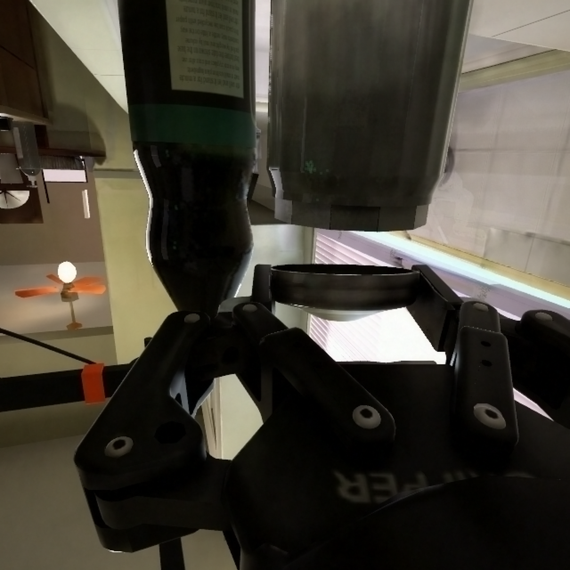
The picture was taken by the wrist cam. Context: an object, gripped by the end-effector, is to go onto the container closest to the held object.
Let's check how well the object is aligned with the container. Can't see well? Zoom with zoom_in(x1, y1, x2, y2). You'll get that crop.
zoom_in(230, 140, 490, 400)
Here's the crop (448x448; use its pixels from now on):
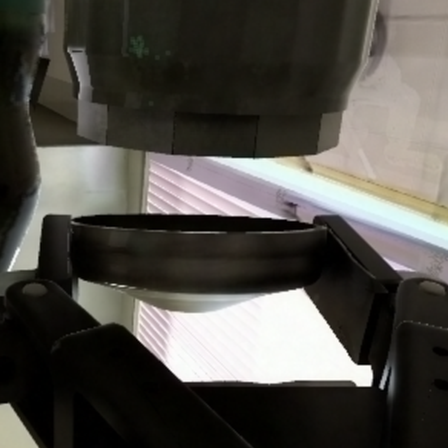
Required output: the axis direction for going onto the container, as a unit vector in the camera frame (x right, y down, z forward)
[0.04, -0.94, -0.33]
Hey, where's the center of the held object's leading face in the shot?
x=191, y=221
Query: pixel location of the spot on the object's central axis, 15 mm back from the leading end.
x=189, y=277
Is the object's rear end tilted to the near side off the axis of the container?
yes
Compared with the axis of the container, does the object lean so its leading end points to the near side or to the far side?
far side
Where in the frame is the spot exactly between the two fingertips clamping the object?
x=185, y=238
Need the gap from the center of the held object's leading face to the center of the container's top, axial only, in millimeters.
23
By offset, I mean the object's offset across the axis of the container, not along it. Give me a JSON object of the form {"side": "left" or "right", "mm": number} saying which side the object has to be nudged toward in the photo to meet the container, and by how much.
{"side": "right", "mm": 1}
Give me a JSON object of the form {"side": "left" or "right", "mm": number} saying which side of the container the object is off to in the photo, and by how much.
{"side": "left", "mm": 1}
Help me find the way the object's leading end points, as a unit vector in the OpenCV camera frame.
[0.02, -0.99, -0.12]
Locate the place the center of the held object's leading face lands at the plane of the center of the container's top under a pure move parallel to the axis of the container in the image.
x=199, y=133
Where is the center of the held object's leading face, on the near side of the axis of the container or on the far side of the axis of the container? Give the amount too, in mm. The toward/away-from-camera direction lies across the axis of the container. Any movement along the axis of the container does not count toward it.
Unclear from this view: somewhere between 2 mm to the near side and 9 mm to the far side. I'd look again from closer, or from another side.
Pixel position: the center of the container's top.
x=202, y=136
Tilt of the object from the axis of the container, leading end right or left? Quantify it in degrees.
3 deg left
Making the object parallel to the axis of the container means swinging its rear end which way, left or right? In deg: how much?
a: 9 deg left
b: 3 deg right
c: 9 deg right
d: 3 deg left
d
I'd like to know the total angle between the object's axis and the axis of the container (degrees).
12
